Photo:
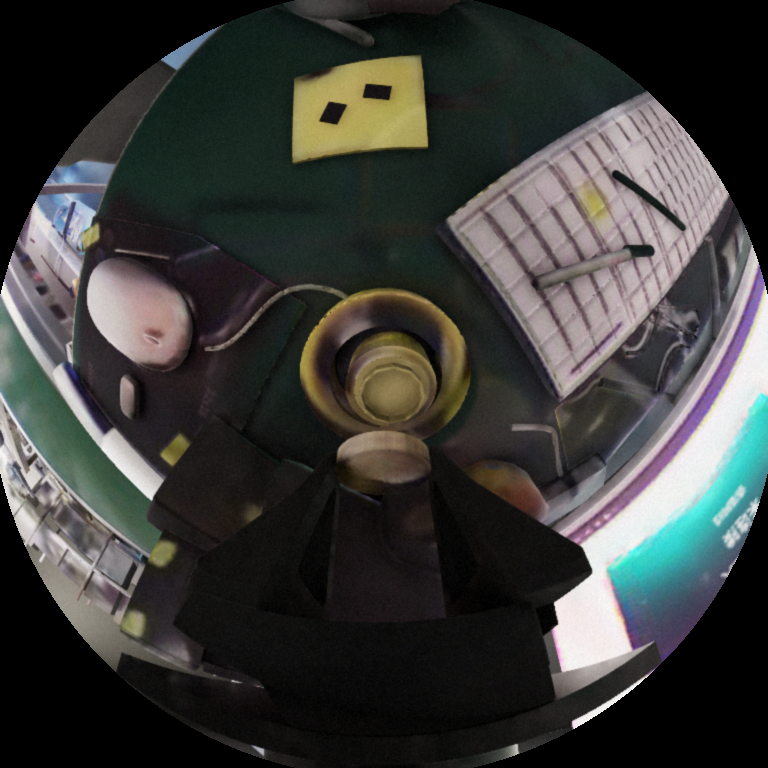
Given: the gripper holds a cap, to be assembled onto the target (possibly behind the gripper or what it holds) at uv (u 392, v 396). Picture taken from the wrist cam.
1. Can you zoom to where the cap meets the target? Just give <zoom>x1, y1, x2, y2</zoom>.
<zoom>320, 310, 510, 500</zoom>
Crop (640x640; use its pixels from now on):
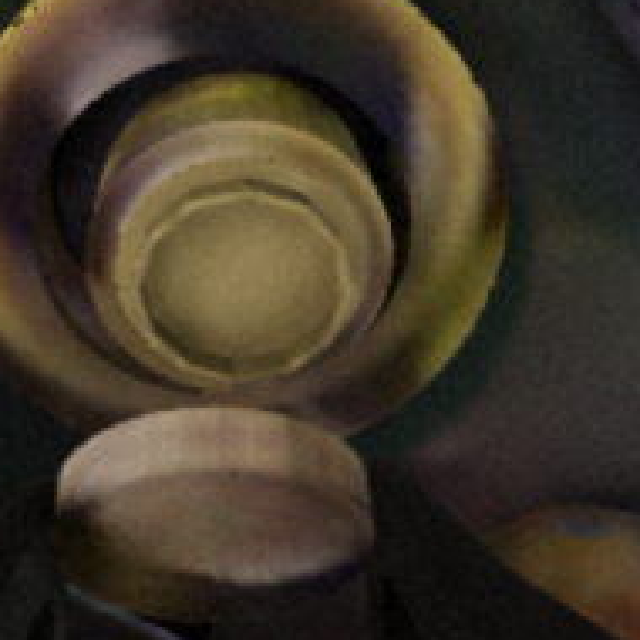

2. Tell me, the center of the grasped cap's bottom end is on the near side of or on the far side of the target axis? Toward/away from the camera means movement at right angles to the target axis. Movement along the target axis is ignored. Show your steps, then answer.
Leading end at (212, 500), target at (242, 292)
Gap along the axis ≈ 34.8 mm
Pushed straight on, it lands at (209, 351)
Its miss has a component of 57.3 px to the far side
Scale that way ≈ 5.42 px/mm
Offset = 57.3 / 5.42 = 10.6 mm
=> Far side

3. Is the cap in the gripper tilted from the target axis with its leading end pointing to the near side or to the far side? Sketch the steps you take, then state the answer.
If it were straight, the cap would be seen about 43° from end-on
It's seen about 58° from end-on
Its rear end leans 58 - 43 = 15° to the far side, so its leading end points to the near side
=> Near side

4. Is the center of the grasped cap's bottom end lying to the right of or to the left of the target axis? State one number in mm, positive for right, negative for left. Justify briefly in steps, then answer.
Leading end at (212, 500), target at (242, 292)
Gap along the axis ≈ 34.8 mm
Pushed straight on, it lands at (209, 351)
Its miss has a component of 35.5 px left
Scale that way ≈ 6.39 px/mm
Offset = 35.5 / 6.39 = 5.6 mm
=> -5.6

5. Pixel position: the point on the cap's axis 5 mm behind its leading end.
(213, 534)

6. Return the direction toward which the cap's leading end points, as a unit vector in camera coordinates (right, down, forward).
[-0.02, -0.68, 0.74]

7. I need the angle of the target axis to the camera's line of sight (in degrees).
30
